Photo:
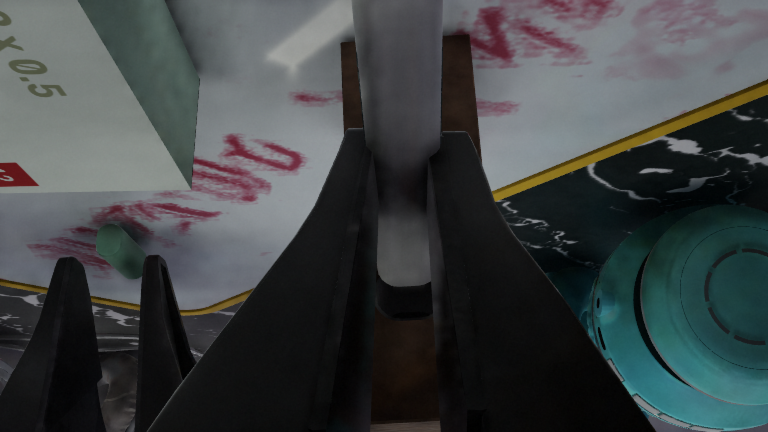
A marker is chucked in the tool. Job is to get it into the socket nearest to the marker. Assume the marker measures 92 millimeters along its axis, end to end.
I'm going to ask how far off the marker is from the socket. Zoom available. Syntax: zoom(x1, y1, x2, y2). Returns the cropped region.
zoom(280, 140, 520, 380)
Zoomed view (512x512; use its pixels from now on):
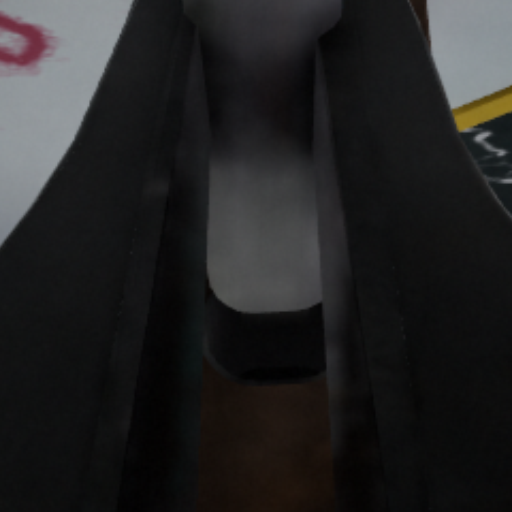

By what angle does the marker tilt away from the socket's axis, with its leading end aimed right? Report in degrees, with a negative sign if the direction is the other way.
0

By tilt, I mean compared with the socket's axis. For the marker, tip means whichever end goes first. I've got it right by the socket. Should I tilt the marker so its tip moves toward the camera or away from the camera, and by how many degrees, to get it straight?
Tip away from the camera, 12°

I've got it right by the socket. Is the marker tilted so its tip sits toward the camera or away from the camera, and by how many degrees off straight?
Tip toward the camera, 12°

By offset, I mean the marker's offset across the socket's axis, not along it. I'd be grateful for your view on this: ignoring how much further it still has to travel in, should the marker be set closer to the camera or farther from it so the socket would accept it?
closer

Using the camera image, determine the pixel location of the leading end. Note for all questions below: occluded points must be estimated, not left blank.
(272, 274)

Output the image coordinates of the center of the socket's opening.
(277, 327)

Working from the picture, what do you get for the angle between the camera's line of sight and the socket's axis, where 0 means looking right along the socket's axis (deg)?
16 degrees

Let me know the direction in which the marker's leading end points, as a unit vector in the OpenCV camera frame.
[0.04, 0.54, 0.84]

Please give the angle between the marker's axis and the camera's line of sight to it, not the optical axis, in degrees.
29 degrees

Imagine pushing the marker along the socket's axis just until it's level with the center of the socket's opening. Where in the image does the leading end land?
(272, 278)

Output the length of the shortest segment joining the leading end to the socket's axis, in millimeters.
5 mm
